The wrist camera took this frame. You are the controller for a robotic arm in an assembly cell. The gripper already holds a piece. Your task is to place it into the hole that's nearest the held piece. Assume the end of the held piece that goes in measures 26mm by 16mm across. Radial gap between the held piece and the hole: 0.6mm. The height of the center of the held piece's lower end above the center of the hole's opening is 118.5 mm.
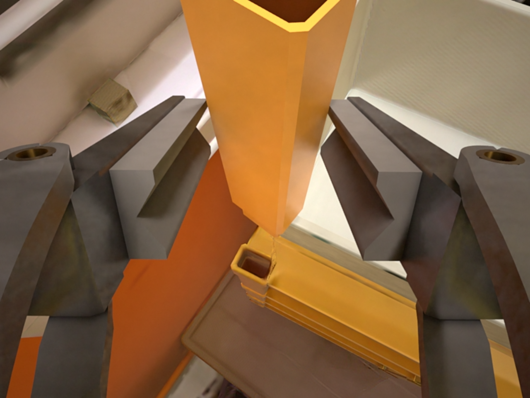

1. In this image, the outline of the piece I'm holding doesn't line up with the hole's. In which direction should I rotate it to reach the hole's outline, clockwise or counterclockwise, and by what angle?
Counterclockwise, 12°.
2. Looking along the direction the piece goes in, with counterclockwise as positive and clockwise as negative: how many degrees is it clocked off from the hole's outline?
-12°
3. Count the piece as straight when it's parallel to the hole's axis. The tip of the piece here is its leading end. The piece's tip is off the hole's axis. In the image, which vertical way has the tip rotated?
Down
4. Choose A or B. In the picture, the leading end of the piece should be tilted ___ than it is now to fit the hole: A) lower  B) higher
B
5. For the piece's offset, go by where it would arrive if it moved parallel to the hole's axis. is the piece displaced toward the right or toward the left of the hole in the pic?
toward the right
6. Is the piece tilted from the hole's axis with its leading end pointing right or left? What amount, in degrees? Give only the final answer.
right, 1°
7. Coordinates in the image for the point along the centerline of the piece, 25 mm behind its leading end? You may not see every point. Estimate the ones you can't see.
[266, 198]
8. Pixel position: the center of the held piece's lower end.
[267, 215]
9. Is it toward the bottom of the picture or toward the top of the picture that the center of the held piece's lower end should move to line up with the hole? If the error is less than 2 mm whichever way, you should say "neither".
down
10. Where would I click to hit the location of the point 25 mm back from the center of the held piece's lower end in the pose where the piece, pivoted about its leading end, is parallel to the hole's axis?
[267, 200]
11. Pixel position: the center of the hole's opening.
[253, 264]
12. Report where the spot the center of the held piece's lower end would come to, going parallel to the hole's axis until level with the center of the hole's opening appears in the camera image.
[264, 253]
